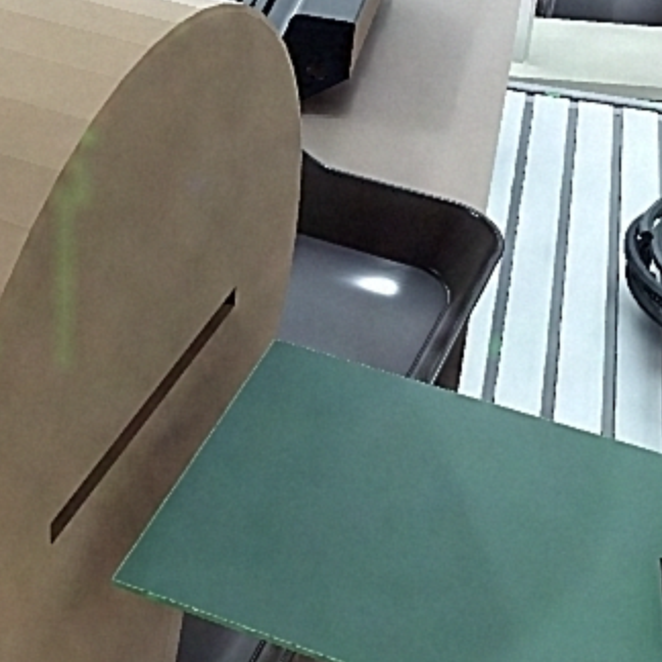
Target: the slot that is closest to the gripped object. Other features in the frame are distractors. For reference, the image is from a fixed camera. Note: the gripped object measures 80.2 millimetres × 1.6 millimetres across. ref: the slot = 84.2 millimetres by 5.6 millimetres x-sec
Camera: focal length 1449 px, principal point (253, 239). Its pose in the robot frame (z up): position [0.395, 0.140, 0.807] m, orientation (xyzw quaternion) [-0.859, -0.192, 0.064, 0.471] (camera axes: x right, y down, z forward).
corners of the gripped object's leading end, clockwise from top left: (274, 338), (273, 344), (111, 584), (111, 578)
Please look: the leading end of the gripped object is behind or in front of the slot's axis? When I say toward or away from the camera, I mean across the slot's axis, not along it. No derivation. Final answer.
behind
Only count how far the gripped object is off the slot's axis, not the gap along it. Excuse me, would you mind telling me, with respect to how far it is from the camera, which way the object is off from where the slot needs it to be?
Too far from the camera
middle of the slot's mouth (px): (153, 402)
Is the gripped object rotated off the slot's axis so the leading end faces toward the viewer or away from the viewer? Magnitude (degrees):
1° away
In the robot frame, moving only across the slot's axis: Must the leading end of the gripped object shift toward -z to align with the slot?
no
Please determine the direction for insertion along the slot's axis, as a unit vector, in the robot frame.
[-1.00, 0.00, 0.00]
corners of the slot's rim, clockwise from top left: (236, 286), (234, 305), (50, 546), (50, 524)
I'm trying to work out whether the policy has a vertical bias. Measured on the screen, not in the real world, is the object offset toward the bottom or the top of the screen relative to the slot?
Bottom
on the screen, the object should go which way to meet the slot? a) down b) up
b
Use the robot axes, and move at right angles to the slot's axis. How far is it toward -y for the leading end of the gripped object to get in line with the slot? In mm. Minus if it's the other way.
0.8
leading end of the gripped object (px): (201, 449)
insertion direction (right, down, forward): [-0.92, -0.27, 0.29]
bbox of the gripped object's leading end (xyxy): [111, 338, 274, 584]
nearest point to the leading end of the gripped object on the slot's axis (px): (201, 418)
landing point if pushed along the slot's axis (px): (153, 432)
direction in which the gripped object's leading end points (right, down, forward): [-0.92, -0.25, 0.30]
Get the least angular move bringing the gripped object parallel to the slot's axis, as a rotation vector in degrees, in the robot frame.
[0, 1, 0]
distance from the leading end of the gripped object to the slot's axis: 8.8 mm
